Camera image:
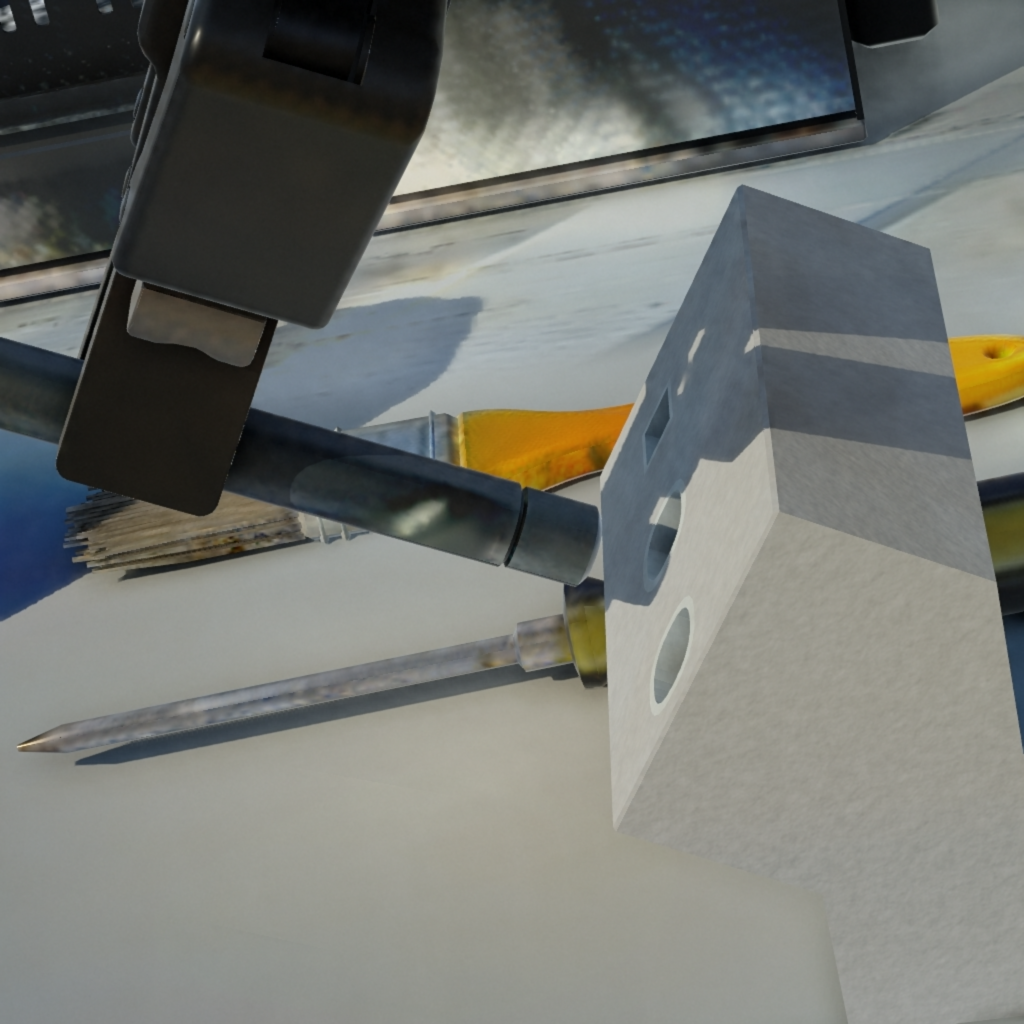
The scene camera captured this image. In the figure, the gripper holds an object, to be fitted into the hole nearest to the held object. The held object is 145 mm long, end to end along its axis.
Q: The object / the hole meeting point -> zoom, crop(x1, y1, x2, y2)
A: crop(280, 300, 780, 800)
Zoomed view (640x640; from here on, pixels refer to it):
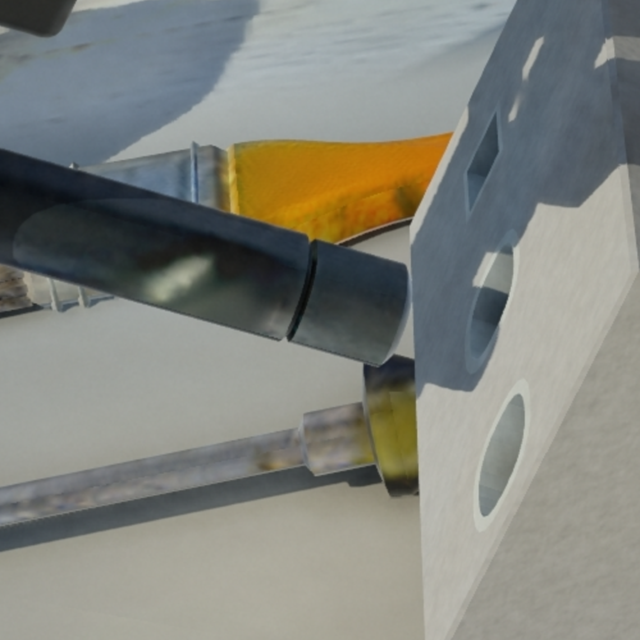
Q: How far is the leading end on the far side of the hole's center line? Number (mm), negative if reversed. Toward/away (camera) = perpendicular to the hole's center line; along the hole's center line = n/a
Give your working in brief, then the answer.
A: Leading end at (400, 317), hole at (491, 301)
Gap along the axis ≈ 11.1 mm
Pushed straight in, it lands at (495, 348)
Its miss has a component of 18.4 px nearer to the camera
Scale that way ≈ 2.23 px/mm
Offset = 18.4 / 2.23 = 8.3 mm
=> -8.3
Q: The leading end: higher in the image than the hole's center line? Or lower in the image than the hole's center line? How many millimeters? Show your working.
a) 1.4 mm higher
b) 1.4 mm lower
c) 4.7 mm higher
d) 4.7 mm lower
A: Leading end at (400, 317), hole at (491, 301)
Gap along the axis ≈ 11.1 mm
Pushed straight in, it lands at (495, 348)
Its miss has a component of 43.5 px toward the bottom of the picture
Scale that way ≈ 9.21 px/mm
Offset = 43.5 / 9.21 = 4.7 mm
=> d
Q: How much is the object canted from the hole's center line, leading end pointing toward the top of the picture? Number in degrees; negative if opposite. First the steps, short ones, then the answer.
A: Leading end at (400, 317)
30 mm back along its center line: (133, 243)
If it were straight, that would be at (137, 233)
The difference has a component of 10.7 px toward the bottom of the picture
At about 9.43 px/mm, that's 10.7 / 9.43 = 1.1 mm
Its rear end leans asin(1.1 / 30) = 2° that way, so its leading end points toward the top of the picture
=> 2
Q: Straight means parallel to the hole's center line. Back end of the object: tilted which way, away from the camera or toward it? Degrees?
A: Away from the camera, 2°
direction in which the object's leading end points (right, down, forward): [0.95, 0.26, 0.17]
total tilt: 3°
